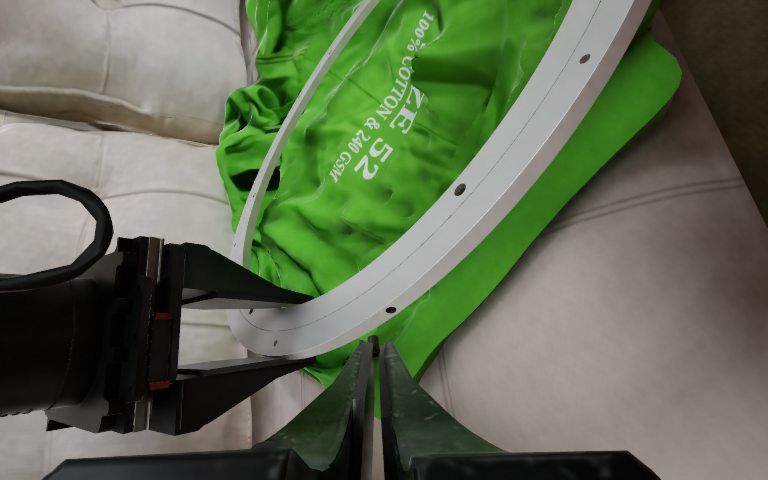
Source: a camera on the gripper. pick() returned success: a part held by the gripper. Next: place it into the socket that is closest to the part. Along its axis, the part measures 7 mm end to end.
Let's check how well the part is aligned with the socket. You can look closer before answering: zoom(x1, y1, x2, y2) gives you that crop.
zoom(310, 290, 410, 390)
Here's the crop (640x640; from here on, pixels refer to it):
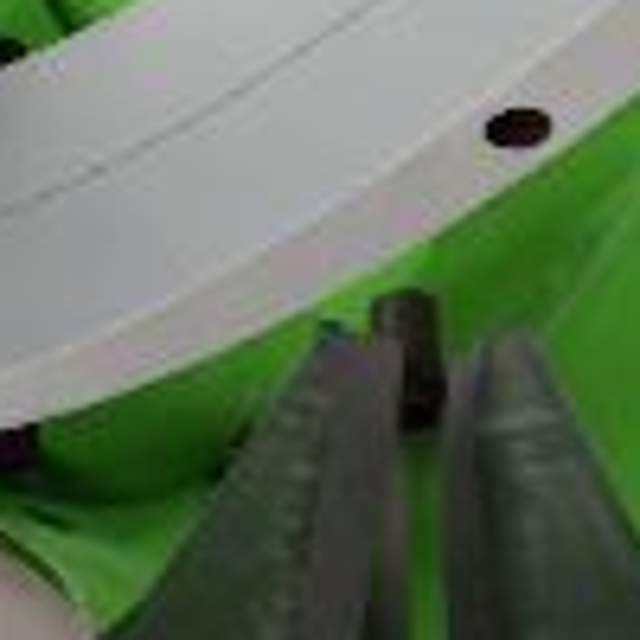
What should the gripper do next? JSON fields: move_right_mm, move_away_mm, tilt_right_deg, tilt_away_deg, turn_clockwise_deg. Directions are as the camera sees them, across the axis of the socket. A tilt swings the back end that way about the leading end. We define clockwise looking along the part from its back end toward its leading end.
{"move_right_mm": 7.9, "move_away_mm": 2.5, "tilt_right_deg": 0, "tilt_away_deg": 0, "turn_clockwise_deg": 0}
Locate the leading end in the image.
x=403, y=309
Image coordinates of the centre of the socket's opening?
x=518, y=129
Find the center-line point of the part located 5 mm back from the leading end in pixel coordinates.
x=408, y=385
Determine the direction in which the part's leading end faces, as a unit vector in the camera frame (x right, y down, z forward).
[-0.07, -0.70, 0.71]
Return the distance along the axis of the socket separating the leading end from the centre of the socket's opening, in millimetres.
13.8
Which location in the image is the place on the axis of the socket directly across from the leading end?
x=538, y=320
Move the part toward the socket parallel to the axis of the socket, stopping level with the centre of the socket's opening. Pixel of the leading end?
x=391, y=116
